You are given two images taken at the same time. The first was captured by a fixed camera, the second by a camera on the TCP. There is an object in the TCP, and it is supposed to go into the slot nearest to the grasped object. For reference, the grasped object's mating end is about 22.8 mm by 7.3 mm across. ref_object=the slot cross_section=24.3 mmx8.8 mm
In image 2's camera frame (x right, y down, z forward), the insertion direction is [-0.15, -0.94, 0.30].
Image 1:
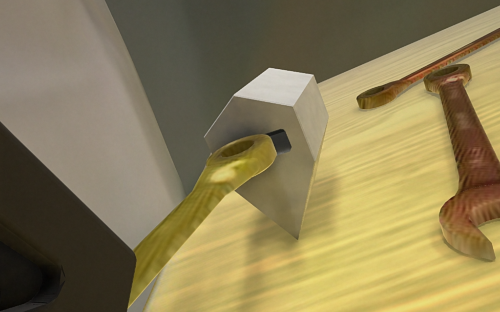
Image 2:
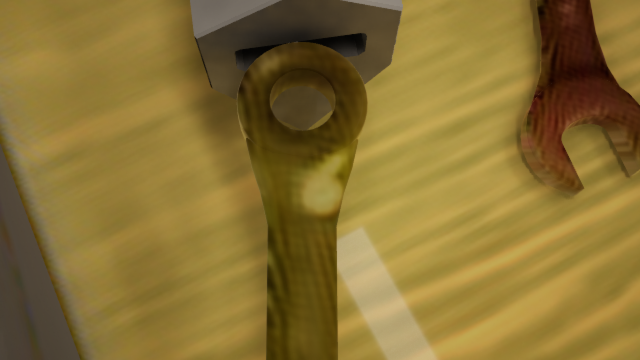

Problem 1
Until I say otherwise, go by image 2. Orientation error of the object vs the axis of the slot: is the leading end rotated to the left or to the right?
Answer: right
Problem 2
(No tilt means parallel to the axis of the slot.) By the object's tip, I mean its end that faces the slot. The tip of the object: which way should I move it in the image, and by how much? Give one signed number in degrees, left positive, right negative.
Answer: 8°
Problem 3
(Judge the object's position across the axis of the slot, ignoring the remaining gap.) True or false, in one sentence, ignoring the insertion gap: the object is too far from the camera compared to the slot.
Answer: False, it is not too far from the camera.
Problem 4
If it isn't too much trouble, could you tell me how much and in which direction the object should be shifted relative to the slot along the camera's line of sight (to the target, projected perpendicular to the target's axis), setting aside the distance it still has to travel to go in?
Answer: 2 mm away from the camera
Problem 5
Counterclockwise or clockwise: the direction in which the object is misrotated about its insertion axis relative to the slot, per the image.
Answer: clockwise
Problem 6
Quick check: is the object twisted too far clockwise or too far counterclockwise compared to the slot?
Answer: clockwise
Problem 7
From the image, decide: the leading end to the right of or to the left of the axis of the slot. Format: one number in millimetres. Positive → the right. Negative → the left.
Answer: 0
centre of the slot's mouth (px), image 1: x=257, y=149
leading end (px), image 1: x=254, y=143
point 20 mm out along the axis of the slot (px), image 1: x=239, y=173
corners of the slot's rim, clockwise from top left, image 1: x=223, y=147, x=283, y=127, x=293, y=150, x=233, y=168
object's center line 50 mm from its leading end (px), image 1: x=173, y=230
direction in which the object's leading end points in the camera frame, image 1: [0.40, -0.45, 0.80]
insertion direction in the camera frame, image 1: [0.29, -0.40, 0.87]
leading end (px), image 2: x=301, y=48
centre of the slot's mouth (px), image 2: x=301, y=52
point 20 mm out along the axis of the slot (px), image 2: x=317, y=153
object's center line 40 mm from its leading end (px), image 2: x=303, y=267
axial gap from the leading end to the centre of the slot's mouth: 0 mm
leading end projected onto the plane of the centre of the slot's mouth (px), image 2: x=301, y=46
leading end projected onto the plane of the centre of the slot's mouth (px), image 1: x=255, y=143
